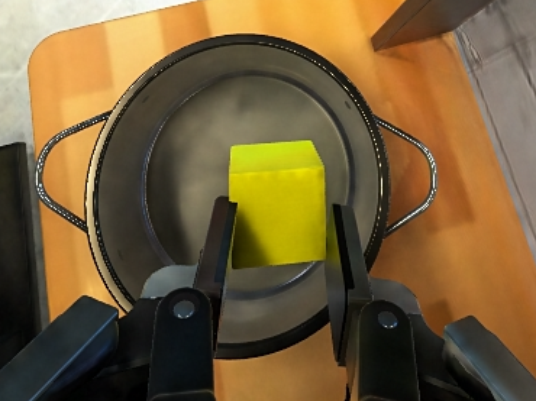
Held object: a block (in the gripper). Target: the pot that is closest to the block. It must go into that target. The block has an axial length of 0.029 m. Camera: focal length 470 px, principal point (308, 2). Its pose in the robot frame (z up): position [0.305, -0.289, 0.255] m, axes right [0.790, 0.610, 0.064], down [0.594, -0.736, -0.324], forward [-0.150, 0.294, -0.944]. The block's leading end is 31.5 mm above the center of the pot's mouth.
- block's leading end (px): (272, 181)
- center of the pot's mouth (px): (241, 179)
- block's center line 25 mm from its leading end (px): (277, 211)
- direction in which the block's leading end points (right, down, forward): [-0.14, 0.00, 0.99]
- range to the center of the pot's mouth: 21.6 cm
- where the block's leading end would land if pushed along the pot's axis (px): (273, 179)
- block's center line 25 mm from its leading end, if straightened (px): (272, 184)
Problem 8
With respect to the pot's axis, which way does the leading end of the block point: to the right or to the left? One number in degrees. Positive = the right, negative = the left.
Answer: -4.4
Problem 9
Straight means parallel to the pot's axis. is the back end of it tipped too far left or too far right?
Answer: right
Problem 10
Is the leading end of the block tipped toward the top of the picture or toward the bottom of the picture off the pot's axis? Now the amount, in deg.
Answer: up, 18.6 degrees
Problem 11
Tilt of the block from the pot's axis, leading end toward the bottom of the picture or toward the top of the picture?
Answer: up
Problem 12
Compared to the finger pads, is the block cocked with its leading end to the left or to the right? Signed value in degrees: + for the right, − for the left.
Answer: -3.9
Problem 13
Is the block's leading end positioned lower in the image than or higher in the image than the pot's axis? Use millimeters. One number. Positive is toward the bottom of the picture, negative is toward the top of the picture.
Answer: 0
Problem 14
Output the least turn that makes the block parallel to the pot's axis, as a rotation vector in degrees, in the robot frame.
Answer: [-12, -15, 0]
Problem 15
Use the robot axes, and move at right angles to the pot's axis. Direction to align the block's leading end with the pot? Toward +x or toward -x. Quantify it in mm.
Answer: -x, 11 mm
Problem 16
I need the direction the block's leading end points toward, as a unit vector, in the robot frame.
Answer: [-0.26, 0.21, -0.94]
